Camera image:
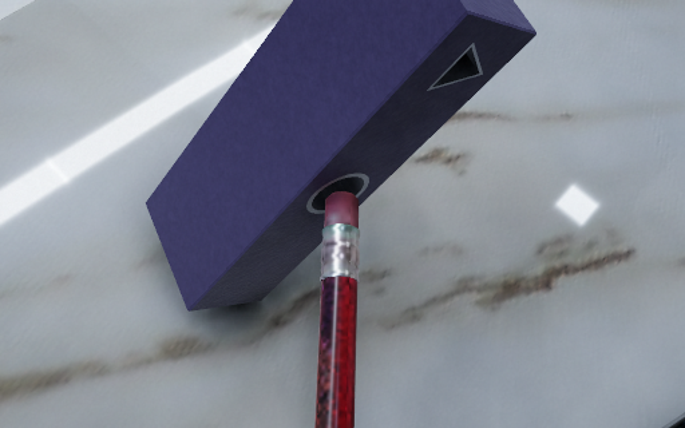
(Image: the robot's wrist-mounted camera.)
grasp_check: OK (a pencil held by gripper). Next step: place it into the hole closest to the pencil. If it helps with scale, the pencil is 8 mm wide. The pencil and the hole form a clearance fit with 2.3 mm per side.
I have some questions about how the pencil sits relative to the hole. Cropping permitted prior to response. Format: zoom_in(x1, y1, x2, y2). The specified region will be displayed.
zoom_in(300, 140, 490, 330)
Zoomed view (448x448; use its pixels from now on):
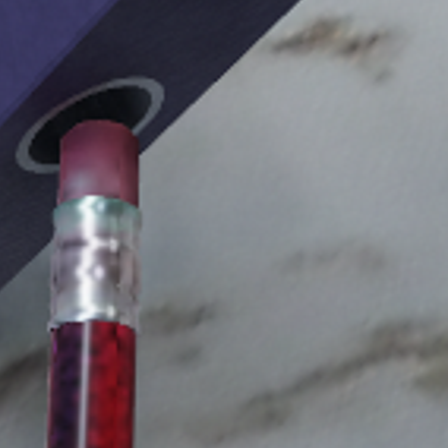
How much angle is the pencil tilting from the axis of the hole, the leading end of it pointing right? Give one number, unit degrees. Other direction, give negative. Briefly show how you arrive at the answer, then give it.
Leading end at (100, 133)
20 mm back along its center line: (93, 341)
If it were straight, that would be at (198, 321)
The difference has a component of 102.3 px left
At about 11.54 px/mm, that's 102.3 / 11.54 = 8.9 mm
Its rear end leans asin(8.9 / 20) = 26° that way, so its leading end points right
Answer: +26
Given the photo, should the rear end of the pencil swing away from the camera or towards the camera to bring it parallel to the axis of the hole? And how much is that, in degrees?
6° away
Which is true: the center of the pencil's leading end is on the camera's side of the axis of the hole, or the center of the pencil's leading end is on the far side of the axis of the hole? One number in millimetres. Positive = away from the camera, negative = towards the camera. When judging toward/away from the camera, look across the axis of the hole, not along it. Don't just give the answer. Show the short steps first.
Leading end at (100, 133), hole at (90, 126)
Gap along the axis ≈ 2.1 mm
Pushed straight in, it lands at (91, 115)
Its miss has a component of 9.2 px towards the camera
Scale that way ≈ 4.4 px/mm
Offset = 9.2 / 4.4 = 2.1 mm
Answer: -2.1
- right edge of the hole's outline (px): (151, 94)
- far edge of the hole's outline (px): (103, 149)
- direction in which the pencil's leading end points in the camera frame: [0.03, -0.91, 0.42]
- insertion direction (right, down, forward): [-0.42, -0.82, 0.38]
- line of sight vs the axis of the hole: 66°
